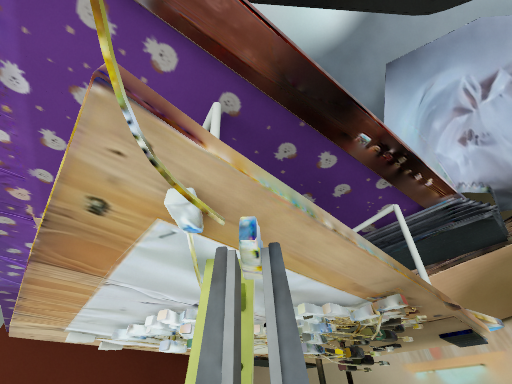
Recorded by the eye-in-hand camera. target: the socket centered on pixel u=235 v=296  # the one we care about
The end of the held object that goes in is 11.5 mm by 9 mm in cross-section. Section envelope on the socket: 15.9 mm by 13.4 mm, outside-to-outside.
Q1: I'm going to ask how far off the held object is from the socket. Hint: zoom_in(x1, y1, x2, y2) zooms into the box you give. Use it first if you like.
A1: zoom_in(190, 210, 350, 370)
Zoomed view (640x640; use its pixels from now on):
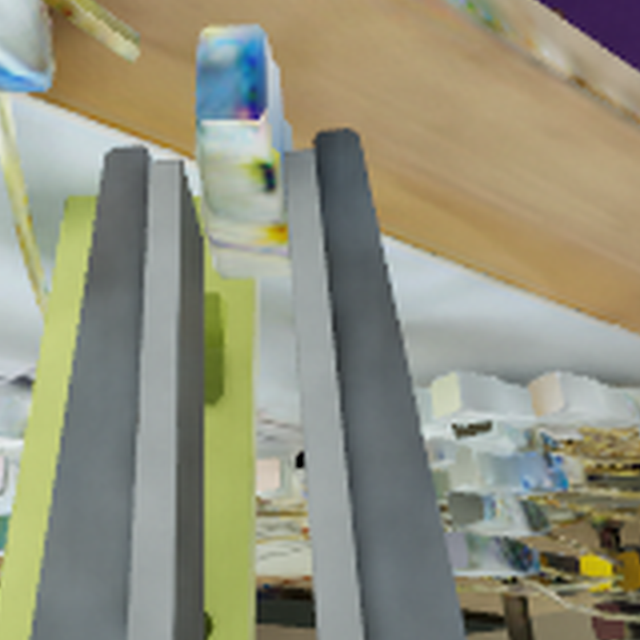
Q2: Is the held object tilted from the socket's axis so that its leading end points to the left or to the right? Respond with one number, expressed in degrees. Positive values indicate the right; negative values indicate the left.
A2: 3
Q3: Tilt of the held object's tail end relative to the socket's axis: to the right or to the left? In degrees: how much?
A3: 3 degrees left
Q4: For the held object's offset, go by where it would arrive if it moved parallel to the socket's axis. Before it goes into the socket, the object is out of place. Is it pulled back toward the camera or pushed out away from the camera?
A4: Pulled back
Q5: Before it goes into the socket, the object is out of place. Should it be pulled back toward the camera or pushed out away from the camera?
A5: Pushed out
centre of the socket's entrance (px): (180, 347)
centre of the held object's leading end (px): (256, 228)
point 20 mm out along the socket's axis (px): (168, 293)
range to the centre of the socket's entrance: 14.8 cm
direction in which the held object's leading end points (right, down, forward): [0.07, 0.68, 0.73]
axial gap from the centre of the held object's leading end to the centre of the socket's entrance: 44.2 mm
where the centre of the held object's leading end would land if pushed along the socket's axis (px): (261, 364)
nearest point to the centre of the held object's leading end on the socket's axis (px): (150, 207)
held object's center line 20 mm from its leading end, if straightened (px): (253, 132)
